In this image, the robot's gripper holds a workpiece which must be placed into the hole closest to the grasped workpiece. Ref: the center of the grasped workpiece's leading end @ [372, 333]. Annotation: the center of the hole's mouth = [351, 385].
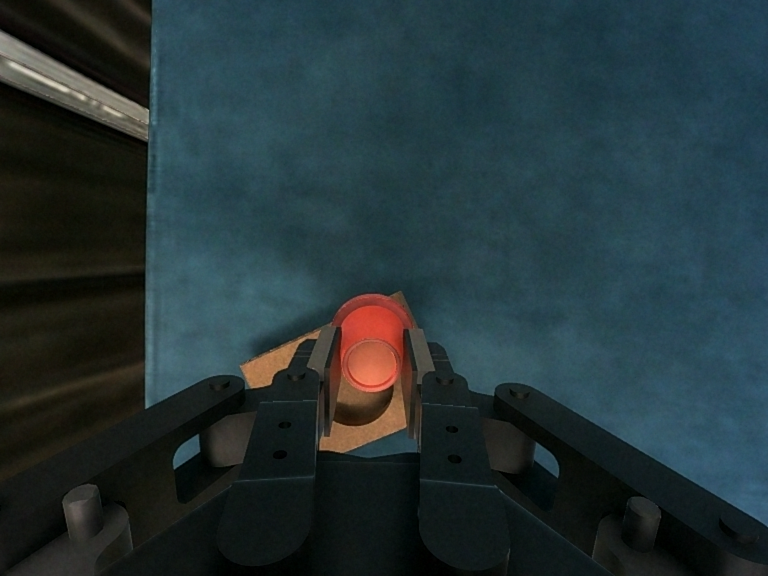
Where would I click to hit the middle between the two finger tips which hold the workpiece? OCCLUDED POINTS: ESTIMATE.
[371, 359]
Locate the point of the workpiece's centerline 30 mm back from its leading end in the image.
[371, 364]
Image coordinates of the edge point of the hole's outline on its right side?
[393, 386]
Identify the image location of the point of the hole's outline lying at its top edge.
[351, 343]
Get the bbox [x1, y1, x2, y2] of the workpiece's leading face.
[331, 293, 413, 370]
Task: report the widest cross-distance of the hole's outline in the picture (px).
84 px
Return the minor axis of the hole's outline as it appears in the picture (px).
80 px
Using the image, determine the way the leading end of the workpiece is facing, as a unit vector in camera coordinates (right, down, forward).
[-0.02, -0.25, 0.97]
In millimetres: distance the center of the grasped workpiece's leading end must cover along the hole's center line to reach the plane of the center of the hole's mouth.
6.3 mm
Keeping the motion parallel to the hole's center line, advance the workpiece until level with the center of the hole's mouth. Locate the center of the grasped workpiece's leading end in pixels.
[374, 330]
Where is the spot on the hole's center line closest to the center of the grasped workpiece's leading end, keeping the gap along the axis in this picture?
[348, 389]
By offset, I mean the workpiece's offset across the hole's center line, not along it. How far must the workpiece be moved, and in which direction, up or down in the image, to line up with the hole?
23.8 mm down
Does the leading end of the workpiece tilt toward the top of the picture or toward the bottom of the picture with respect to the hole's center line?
up
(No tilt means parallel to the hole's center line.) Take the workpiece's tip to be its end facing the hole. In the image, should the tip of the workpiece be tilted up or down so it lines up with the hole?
down
